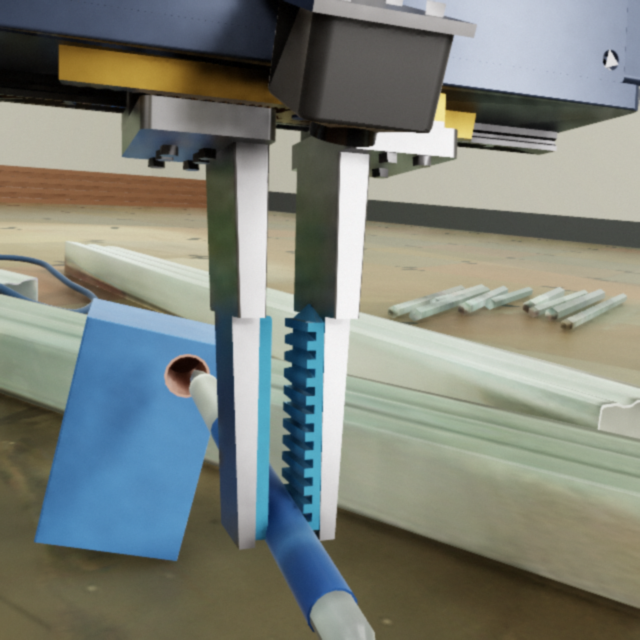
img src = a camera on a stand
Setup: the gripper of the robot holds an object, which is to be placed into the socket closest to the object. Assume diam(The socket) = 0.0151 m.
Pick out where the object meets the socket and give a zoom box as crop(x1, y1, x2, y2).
crop(130, 290, 270, 430)
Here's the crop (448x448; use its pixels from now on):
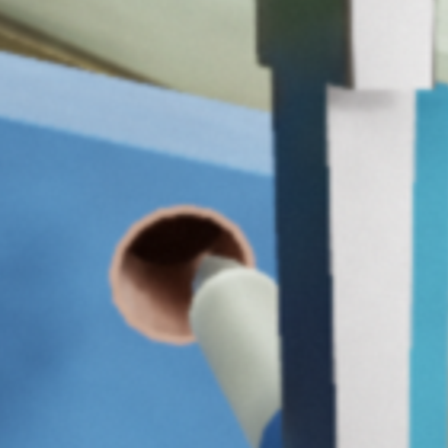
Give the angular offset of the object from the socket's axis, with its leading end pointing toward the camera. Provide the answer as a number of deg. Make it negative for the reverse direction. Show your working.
Leading end at (207, 260)
30 mm back along its center line: (263, 357)
If it were straight, that would be at (228, 339)
The difference has a component of 27.1 px away from the camera
At about 9.62 px/mm, that's 27.1 / 9.62 = 2.8 mm
Its rear end leans asin(2.8 / 30) = 5° that way, so its leading end points toward the camera
Answer: 5
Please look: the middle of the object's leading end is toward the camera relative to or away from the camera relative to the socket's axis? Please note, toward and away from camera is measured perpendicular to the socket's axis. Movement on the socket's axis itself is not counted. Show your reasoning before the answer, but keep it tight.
Leading end at (207, 260), socket at (183, 275)
Gap along the axis ≈ 19.6 mm
Pushed straight in, it lands at (195, 217)
Its miss has a component of 52.8 px toward the camera
Scale that way ≈ 8.07 px/mm
Offset = 52.8 / 8.07 = 6.5 mm
Answer: Toward
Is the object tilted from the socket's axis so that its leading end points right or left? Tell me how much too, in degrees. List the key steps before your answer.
Leading end at (207, 260)
30 mm back along its center line: (263, 357)
If it were straight, that would be at (228, 339)
The difference has a component of 29.2 px right
At about 10.25 px/mm, that's 29.2 / 10.25 = 2.8 mm
Its rear end leans asin(2.8 / 30) = 5° that way, so its leading end points left
Answer: 5 degrees left
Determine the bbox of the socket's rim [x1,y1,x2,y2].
[118, 212, 248, 336]
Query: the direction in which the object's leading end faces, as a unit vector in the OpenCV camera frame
[-0.34, -0.26, 0.90]
